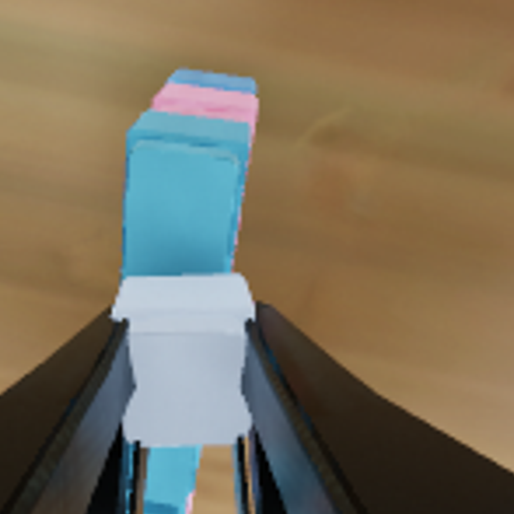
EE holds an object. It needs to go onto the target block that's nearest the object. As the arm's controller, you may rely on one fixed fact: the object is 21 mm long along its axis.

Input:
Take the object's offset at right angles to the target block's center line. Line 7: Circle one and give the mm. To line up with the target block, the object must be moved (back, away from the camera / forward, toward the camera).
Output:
Forward, toward the camera, 9.7 mm
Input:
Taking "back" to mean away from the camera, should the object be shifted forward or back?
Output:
forward
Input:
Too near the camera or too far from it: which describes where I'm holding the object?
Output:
Too far from it.
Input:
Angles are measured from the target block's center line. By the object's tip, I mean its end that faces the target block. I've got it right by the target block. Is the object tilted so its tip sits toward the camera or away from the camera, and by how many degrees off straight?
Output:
Tip away from the camera, 11.8°
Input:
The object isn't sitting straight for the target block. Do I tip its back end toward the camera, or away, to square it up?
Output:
Away
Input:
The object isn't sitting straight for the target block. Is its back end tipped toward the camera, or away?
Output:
Toward
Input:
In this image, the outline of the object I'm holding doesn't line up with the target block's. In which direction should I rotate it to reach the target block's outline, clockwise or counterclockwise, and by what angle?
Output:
Clockwise, 7.8°.
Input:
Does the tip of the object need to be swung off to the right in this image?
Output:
Yes.
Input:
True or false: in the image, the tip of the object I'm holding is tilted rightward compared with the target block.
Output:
False
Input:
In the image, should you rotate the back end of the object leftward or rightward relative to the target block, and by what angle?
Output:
Leftward, 4.2°
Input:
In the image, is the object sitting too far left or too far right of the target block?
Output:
Right
